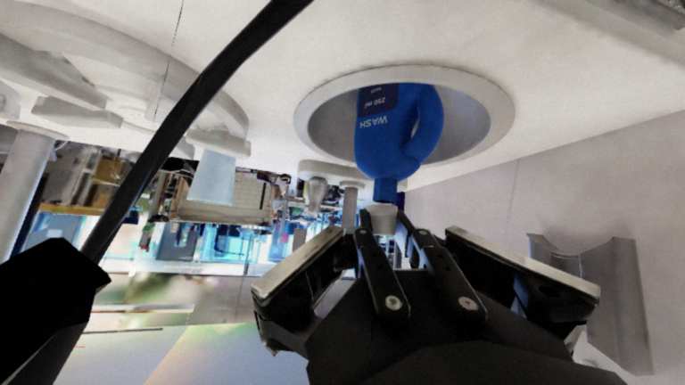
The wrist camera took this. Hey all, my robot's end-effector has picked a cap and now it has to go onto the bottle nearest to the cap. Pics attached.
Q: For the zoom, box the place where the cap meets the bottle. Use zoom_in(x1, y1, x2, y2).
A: zoom_in(350, 170, 450, 270)
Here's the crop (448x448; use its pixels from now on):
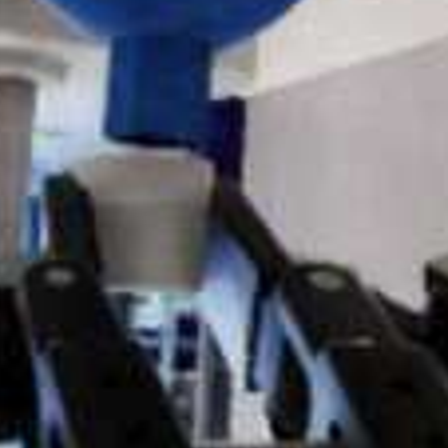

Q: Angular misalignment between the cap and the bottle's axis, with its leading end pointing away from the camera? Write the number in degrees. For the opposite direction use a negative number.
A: 0

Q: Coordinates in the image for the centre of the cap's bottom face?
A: (141, 163)

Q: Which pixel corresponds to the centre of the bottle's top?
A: (154, 142)

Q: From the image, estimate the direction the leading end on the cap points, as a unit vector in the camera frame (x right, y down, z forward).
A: [0.03, -0.98, 0.19]

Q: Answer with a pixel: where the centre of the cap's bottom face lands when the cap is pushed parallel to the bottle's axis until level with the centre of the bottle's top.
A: (143, 139)
